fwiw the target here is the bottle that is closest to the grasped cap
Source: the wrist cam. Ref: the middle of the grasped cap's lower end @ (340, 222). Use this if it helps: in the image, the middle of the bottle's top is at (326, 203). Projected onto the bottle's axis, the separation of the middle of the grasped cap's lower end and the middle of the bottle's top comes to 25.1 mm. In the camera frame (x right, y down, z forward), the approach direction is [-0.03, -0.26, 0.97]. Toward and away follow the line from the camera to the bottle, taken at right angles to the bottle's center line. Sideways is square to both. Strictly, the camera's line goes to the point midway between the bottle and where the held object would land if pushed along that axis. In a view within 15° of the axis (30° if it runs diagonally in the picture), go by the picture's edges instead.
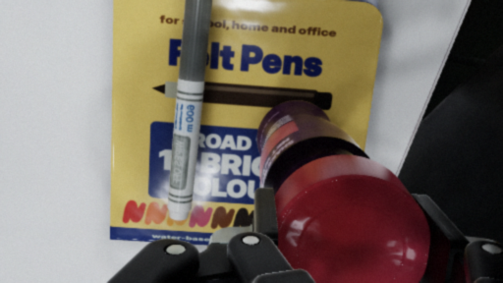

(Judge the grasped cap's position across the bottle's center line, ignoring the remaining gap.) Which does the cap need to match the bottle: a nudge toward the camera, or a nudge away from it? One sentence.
It needs a nudge away from the camera.
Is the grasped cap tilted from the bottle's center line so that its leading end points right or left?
Right
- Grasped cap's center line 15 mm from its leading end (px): (347, 243)
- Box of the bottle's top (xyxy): [274, 153, 378, 251]
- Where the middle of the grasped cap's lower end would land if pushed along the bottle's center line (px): (326, 195)
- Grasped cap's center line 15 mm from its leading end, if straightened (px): (350, 242)
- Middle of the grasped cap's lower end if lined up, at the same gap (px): (340, 231)
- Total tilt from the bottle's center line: 4°
